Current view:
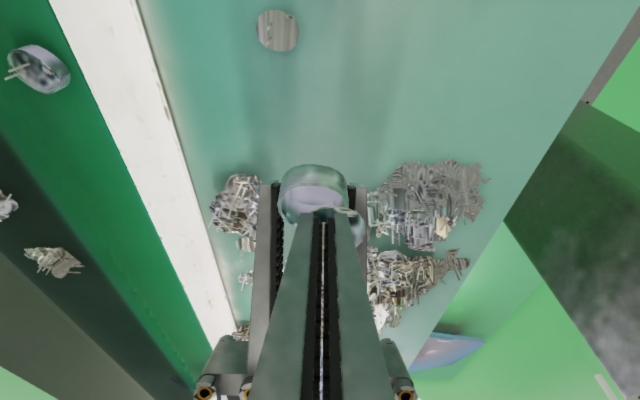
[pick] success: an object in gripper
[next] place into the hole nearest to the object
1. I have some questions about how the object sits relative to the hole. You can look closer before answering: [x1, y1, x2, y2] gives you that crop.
[240, 160, 420, 340]
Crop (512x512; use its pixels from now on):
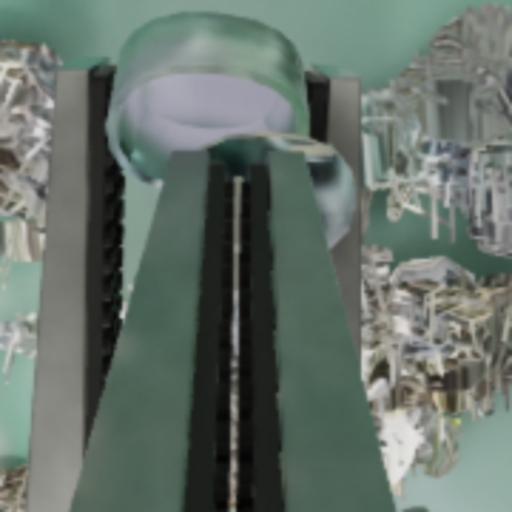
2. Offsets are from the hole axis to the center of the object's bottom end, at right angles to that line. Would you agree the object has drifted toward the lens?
No
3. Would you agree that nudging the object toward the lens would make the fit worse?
No
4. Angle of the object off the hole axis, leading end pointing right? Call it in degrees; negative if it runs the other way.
1
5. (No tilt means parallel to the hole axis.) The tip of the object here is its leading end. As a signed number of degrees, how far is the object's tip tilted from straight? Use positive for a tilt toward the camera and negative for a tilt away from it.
-13°
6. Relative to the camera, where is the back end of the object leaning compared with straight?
Toward the camera
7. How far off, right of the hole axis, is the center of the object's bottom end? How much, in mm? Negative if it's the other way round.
7.6
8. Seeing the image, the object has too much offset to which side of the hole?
The right
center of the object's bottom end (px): (265,197)
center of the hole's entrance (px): (207,134)
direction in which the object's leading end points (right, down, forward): [0.02, -0.45, 0.89]
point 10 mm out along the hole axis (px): (205,188)
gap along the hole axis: 5.0 mm
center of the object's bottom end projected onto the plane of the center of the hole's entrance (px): (264,171)
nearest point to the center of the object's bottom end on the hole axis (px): (206,160)
